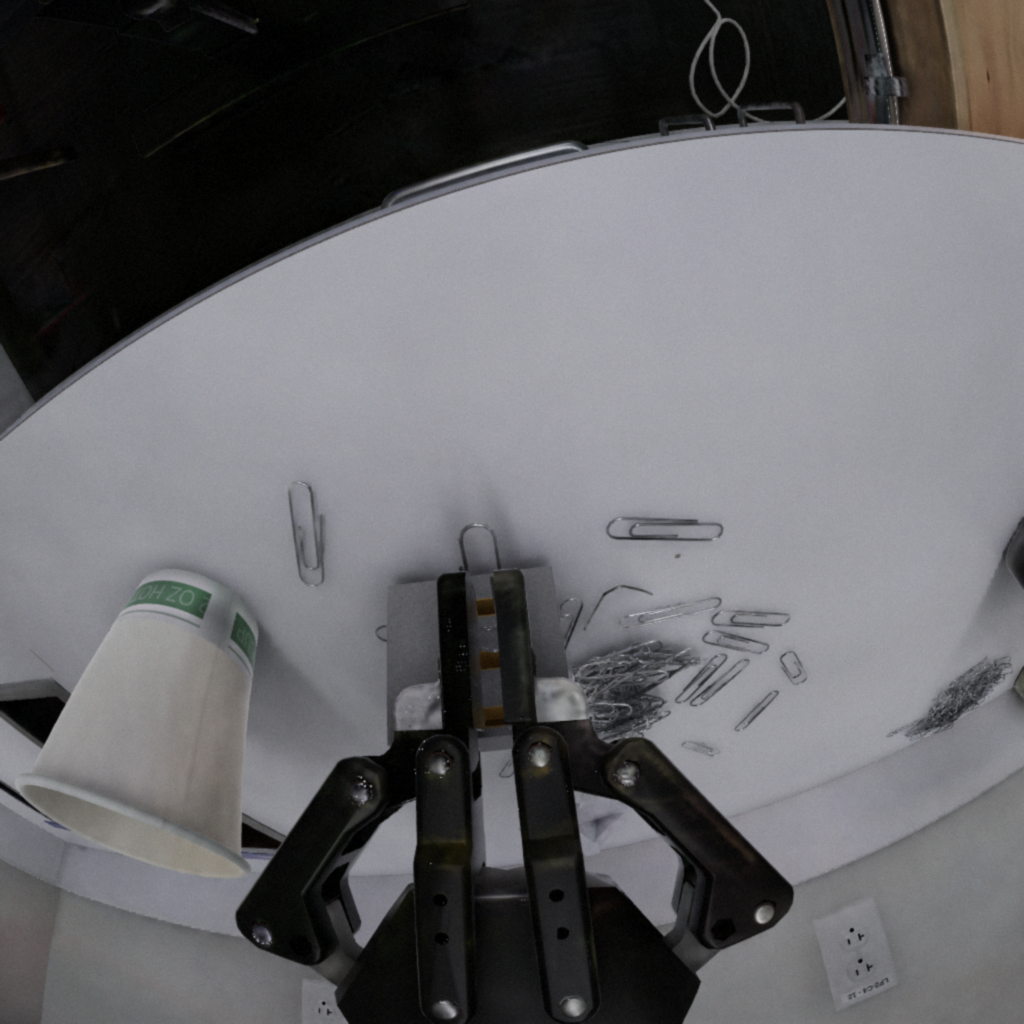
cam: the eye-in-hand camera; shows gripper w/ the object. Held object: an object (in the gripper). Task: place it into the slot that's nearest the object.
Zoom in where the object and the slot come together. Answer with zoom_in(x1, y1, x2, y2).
zoom_in(420, 550, 580, 710)
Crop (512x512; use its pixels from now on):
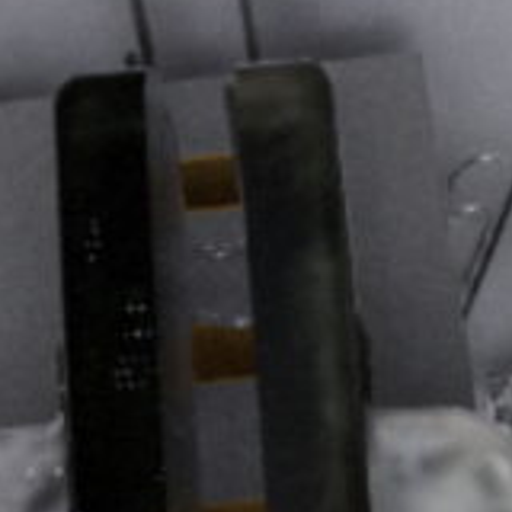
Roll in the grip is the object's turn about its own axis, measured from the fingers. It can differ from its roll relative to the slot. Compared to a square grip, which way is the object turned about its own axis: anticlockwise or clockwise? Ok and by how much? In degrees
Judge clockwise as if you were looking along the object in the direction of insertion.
1° anticlockwise
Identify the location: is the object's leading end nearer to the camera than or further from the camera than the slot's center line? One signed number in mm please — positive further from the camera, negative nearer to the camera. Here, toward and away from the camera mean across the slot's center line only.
-3
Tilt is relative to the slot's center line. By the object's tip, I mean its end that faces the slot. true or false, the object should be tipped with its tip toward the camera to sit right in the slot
false
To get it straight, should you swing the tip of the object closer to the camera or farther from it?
farther
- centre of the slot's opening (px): [249, 348]
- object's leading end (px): [243, 326]
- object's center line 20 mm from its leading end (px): [216, 183]
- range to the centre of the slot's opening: 16.9 cm
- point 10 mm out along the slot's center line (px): [237, 312]
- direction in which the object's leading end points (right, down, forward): [0.09, 0.78, 0.62]
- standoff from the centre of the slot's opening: 13 mm
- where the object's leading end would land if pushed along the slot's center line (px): [257, 372]
